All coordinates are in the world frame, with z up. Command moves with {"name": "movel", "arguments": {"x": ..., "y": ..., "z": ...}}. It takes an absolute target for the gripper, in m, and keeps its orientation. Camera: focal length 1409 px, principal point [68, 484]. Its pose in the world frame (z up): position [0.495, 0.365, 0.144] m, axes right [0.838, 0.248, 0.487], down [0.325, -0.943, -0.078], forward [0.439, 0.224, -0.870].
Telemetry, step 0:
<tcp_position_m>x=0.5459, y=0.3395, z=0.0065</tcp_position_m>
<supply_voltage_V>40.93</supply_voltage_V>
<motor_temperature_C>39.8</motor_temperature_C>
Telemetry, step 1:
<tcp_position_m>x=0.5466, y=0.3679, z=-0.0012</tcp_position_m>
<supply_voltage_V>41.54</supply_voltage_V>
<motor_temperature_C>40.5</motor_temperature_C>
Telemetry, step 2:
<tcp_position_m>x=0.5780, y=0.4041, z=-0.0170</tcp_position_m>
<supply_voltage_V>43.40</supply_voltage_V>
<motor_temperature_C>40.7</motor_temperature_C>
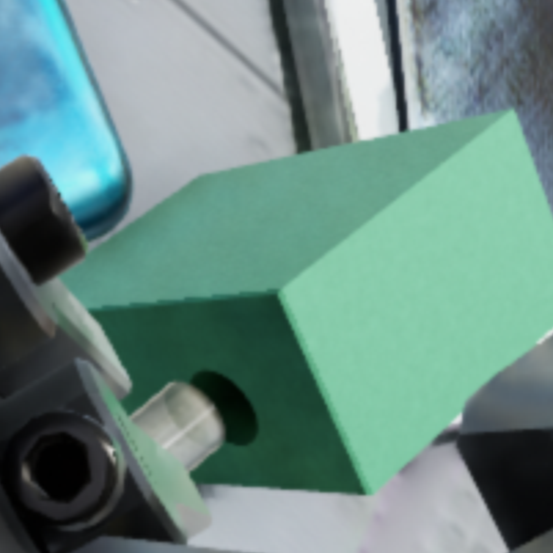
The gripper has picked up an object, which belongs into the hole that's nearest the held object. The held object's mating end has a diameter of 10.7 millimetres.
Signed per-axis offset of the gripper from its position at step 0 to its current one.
x=0.0321, y=0.0646, z=-0.0235
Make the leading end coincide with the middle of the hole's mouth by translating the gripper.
{"name": "movel", "arguments": {"x": 0.5806, "y": 0.4057, "z": -0.0145}}
